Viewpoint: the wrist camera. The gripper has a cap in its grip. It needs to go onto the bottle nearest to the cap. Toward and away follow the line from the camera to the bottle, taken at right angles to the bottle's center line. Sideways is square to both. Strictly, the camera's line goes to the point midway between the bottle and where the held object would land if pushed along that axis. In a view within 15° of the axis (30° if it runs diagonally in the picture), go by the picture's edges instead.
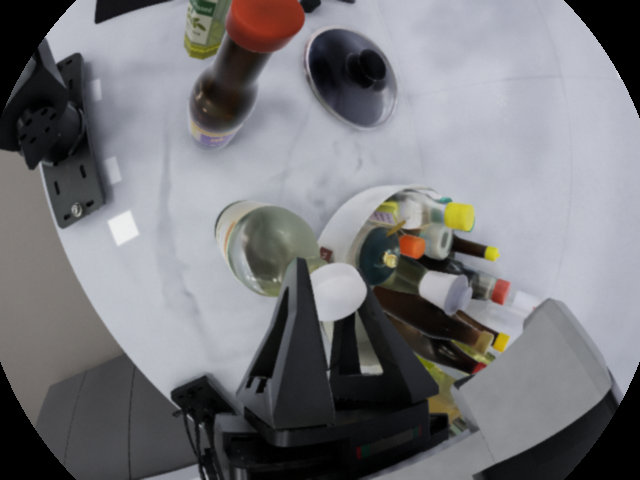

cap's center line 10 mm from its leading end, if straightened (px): (342, 293)
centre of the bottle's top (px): (317, 282)
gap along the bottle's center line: 12.4 mm
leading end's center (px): (330, 285)
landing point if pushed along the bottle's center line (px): (318, 278)
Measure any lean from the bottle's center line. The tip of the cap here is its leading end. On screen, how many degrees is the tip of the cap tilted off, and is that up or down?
24°, up
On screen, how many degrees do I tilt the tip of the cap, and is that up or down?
24°, down
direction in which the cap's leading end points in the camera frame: [-0.26, -0.52, 0.81]
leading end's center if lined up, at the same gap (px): (329, 290)
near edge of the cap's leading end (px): (310, 272)
